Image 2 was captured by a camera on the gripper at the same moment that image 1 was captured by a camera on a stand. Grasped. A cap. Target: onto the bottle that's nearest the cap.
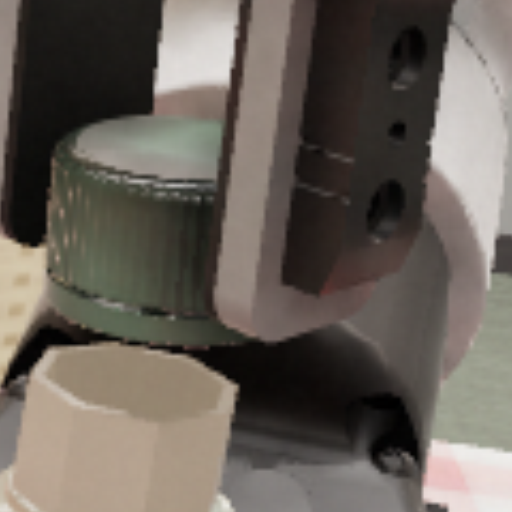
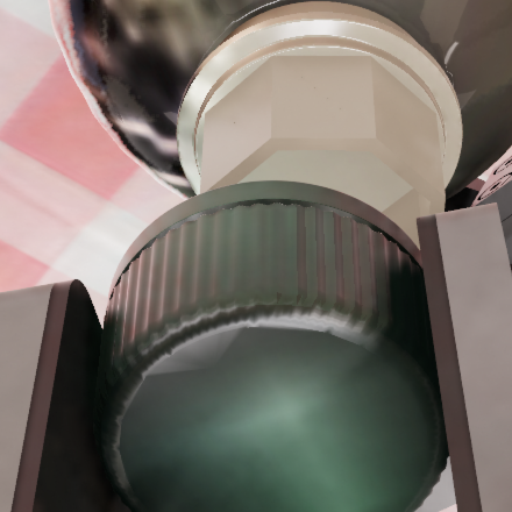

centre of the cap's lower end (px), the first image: (175, 296)
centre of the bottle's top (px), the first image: (135, 380)
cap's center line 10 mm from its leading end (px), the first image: (183, 211)
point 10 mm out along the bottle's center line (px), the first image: (149, 296)
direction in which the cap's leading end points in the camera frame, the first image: [-0.10, 0.98, 0.16]
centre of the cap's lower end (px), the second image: (274, 319)
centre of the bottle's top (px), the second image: (321, 236)
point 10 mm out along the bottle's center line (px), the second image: (323, 306)
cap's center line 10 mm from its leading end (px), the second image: (273, 390)
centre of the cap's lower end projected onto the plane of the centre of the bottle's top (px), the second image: (275, 237)
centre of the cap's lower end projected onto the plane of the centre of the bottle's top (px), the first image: (158, 394)
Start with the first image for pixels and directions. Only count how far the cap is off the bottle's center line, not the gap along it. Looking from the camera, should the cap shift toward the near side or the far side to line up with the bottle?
Far side
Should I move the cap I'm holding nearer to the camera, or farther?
I should move it farther.
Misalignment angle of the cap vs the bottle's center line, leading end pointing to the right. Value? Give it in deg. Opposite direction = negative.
4
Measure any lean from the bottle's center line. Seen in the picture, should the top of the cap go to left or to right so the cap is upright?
right
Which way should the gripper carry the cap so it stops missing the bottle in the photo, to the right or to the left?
It should carry it to the left.
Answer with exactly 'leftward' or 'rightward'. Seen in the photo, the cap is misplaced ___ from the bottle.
rightward
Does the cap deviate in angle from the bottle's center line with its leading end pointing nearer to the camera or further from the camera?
further
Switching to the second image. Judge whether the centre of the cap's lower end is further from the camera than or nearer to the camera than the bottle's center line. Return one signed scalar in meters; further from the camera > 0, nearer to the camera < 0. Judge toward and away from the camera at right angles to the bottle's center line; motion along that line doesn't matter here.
0.000
